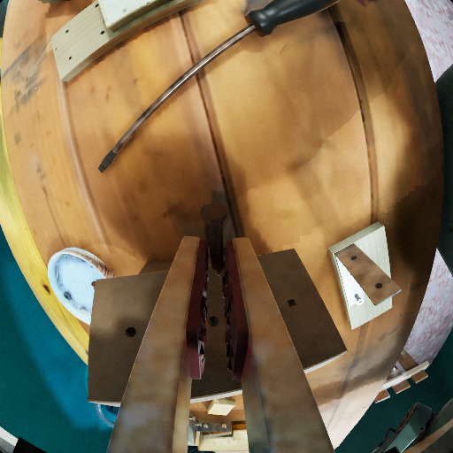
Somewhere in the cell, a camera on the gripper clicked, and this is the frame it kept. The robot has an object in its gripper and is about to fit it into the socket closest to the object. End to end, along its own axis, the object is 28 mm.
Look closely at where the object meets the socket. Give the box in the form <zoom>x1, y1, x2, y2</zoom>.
<zoom>160, 220, 330, 390</zoom>
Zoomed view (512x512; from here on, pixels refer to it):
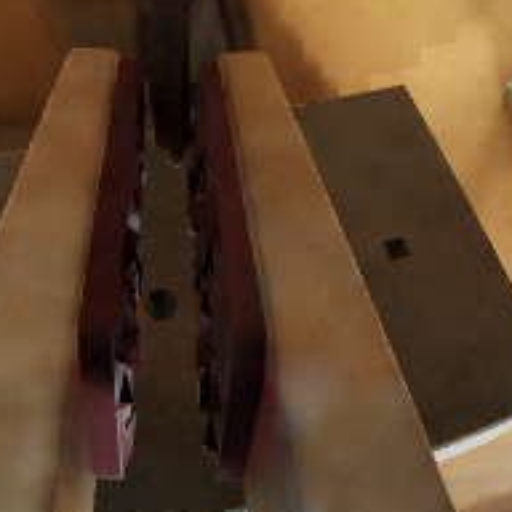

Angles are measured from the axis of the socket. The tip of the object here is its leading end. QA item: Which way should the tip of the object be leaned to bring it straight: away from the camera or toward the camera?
The tip should be leaned 5.2° away from the camera.

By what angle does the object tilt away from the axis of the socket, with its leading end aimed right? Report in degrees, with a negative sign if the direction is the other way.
1.2

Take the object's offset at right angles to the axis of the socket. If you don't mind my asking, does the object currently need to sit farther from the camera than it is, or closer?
closer

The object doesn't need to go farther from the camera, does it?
No, it doesn't.
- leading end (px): (174, 164)
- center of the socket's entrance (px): (160, 304)
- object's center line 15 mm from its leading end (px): (168, 72)
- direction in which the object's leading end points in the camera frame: [0.02, 0.80, 0.61]
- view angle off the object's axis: 40.2 degrees
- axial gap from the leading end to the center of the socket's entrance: 24 mm
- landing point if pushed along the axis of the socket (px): (177, 257)
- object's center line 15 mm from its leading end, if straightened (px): (172, 81)
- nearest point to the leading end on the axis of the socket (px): (151, 221)
